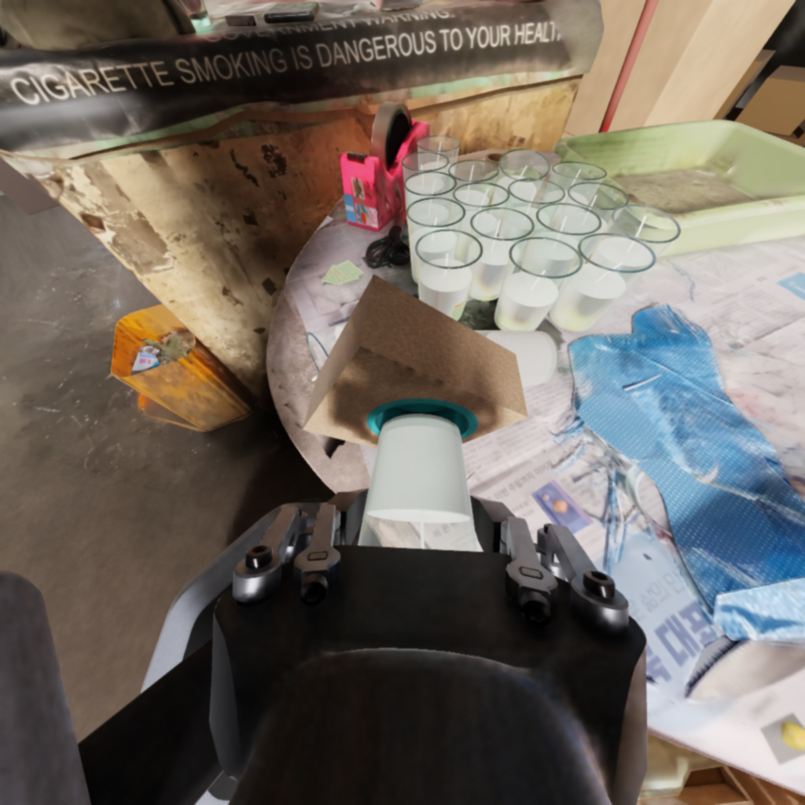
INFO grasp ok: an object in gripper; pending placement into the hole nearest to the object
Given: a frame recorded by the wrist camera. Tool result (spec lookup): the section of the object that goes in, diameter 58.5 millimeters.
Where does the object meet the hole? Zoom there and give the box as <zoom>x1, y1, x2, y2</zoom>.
<zoom>280, 340, 490, 550</zoom>
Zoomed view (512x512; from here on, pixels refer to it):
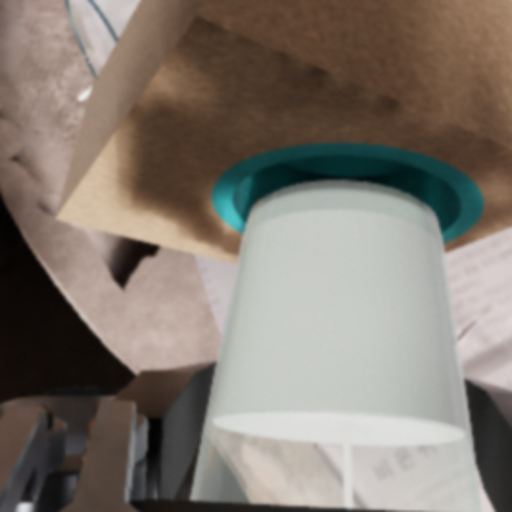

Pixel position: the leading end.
(342, 220)

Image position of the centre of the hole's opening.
(345, 210)

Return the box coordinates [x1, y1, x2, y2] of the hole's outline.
[232, 155, 461, 251]

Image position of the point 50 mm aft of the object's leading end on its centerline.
(337, 407)

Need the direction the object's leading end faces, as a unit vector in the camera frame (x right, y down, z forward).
[0.06, -0.86, 0.50]

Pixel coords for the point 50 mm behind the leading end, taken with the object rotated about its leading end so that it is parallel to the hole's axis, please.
(336, 407)

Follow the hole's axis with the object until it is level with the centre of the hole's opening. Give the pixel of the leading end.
(342, 214)

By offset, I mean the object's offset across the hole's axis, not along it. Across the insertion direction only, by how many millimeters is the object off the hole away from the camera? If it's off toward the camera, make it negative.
+2.7 mm

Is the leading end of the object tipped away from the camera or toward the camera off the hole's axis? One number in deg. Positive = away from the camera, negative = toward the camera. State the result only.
+0.4

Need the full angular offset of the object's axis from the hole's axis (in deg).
0.5 degrees
